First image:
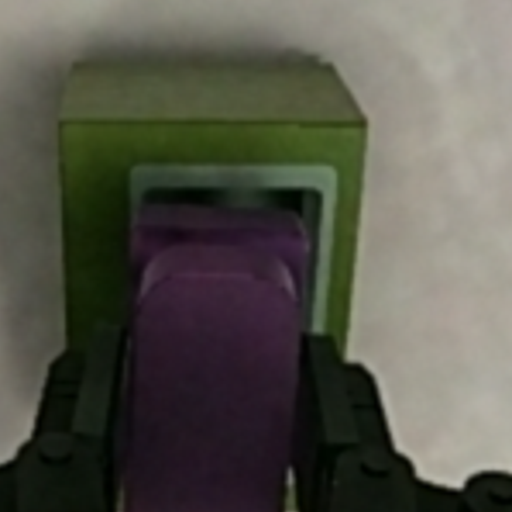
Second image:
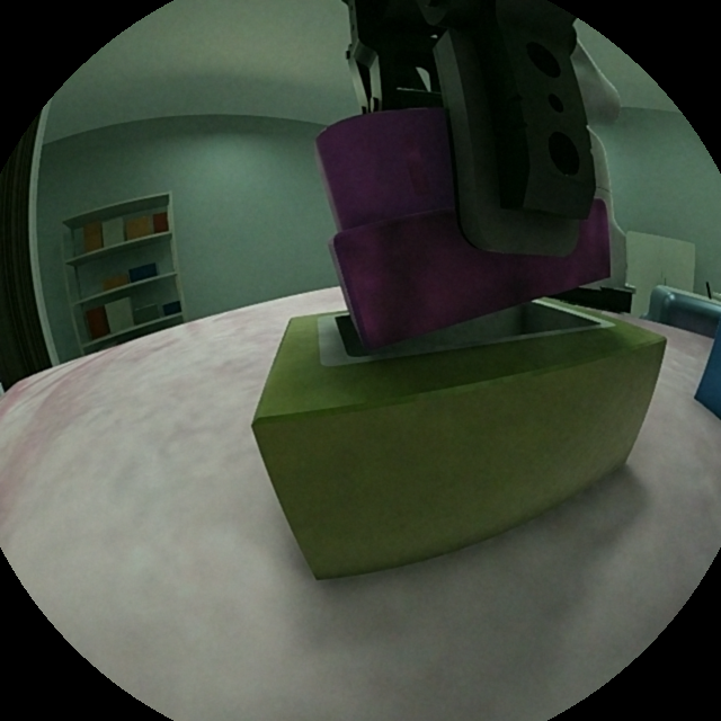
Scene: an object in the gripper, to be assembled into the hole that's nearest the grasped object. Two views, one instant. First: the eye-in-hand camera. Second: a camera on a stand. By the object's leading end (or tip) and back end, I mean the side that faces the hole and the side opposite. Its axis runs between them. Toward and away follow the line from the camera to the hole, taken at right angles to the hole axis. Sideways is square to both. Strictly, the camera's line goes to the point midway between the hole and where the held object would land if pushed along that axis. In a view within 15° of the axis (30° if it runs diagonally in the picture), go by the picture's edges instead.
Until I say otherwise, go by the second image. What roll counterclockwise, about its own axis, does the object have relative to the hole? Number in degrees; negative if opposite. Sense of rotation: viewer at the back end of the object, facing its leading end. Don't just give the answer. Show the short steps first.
Across its leading end, its midline runs from (354, 325) to (570, 266)
Matched to the hole, that would run from (354, 326) to (568, 265)
So it's rolled about 1° clockwise
Answer: -1
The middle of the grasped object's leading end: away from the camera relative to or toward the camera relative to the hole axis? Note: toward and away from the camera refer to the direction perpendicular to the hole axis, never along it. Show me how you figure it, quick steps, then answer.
The second image: leading end at (484, 287), hole at (473, 316)
The first image: leading end at (209, 362), hole at (227, 339)
Let g be the gap along the axis, d the offset away from the second image's camera, and s the offset to the right in the second image
s ≈ 2.6 mm
In the second image it looks 6.9 mm out along the axis: 0.98 g + 0.22 d = 6.9
In the first image it looks -4.0 mm across the axis (right is positive): 0.74 d - 0.67 s = -4.0
Solving: g = 7.7 mm, d = -3.1 mm
Answer: Toward
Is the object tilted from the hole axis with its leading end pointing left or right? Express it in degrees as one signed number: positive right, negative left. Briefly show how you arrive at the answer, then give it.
Leading end at (484, 287)
10 mm back along its center line: (477, 245)
If it were straight, that would be at (483, 244)
The difference has a component of 5.7 px left
At about 4.35 px/mm, that's 5.7 / 4.35 = 1.3 mm
Its back end leans asin(1.3 / 10) = 7° that way, so its leading end points right
Answer: 7
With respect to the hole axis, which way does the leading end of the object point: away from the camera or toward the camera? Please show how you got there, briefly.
If it were straight, the object would be seen about 83° from end-on
It's seen about 74° from end-on
Its back end leans 83 - 74 = 9° toward the camera, so its leading end points away from the camera
Answer: Away
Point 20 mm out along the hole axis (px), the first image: (234, 394)
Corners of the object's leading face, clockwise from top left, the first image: (136, 202), (299, 209), (275, 505), (127, 499)
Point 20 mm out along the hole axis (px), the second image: (471, 235)
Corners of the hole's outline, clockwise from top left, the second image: (333, 316), (525, 299), (604, 324), (348, 358)
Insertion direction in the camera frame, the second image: [0.09, 0.93, 0.36]
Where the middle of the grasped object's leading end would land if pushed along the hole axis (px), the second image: (483, 320)
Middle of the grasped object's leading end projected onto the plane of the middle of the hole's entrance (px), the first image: (207, 342)
